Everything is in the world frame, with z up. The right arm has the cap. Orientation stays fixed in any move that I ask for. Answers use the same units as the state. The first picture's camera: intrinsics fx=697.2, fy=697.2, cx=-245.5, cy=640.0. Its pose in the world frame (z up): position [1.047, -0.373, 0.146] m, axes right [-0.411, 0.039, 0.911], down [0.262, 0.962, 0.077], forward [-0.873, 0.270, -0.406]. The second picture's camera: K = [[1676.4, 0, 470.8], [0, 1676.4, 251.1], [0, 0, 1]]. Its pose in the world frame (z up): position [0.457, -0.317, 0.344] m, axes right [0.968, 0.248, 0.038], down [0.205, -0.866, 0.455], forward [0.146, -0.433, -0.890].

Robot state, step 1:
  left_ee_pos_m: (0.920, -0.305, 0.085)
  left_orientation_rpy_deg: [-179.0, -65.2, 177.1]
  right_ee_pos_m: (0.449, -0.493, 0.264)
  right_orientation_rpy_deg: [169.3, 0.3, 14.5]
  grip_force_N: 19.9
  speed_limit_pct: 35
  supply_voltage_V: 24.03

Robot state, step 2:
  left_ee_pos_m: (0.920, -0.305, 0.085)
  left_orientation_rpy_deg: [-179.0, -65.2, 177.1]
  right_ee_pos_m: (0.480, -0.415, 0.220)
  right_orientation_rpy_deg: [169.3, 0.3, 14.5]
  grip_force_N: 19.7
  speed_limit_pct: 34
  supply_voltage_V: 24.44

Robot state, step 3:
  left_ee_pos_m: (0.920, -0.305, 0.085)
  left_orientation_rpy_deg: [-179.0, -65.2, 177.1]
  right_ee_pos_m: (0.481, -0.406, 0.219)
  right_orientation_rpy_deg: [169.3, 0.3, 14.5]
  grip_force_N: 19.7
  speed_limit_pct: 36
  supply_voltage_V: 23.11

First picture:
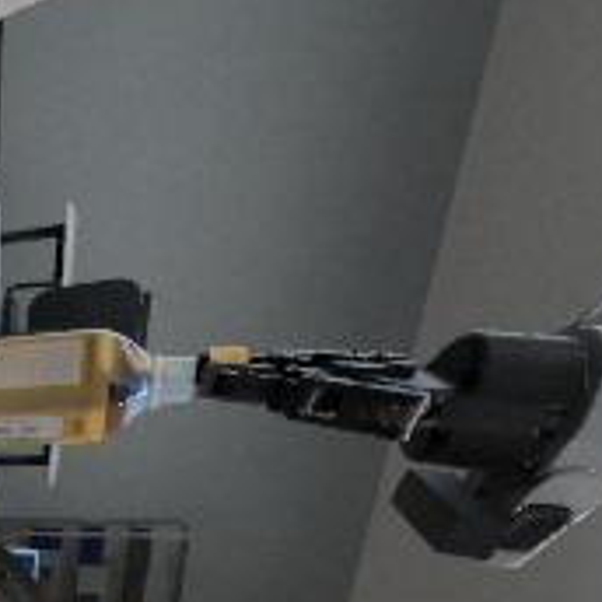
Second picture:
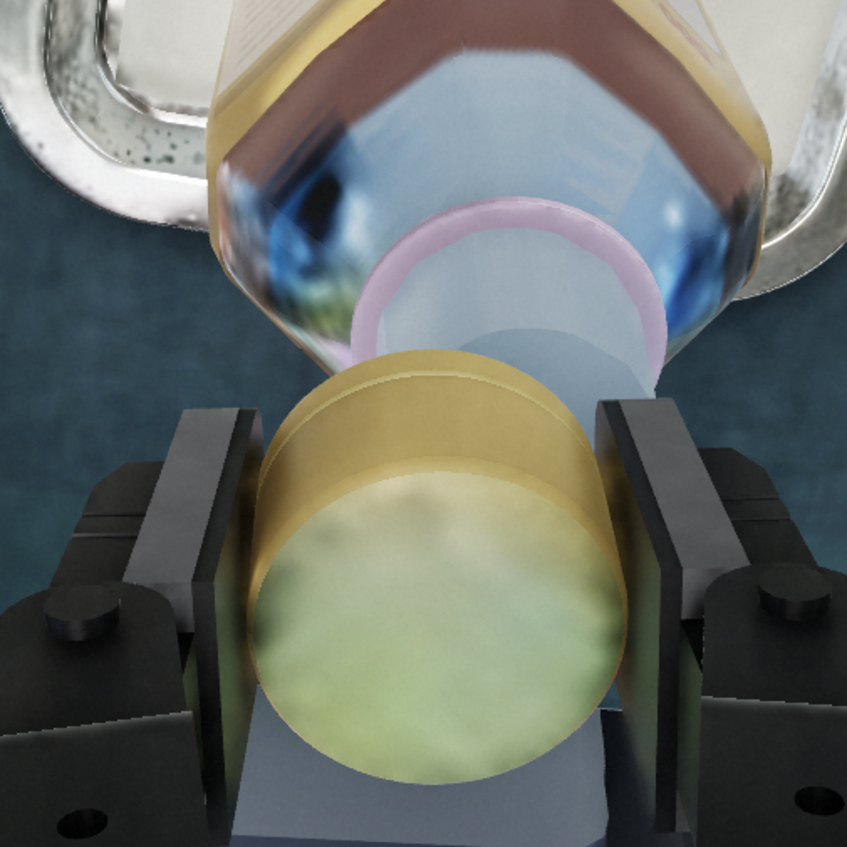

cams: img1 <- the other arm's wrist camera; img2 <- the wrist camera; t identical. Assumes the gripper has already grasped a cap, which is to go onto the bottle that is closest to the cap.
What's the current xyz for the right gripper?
(0.481, -0.406, 0.219)
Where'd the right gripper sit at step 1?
(0.449, -0.493, 0.264)
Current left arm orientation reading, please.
[-179.0, -65.2, 177.1]
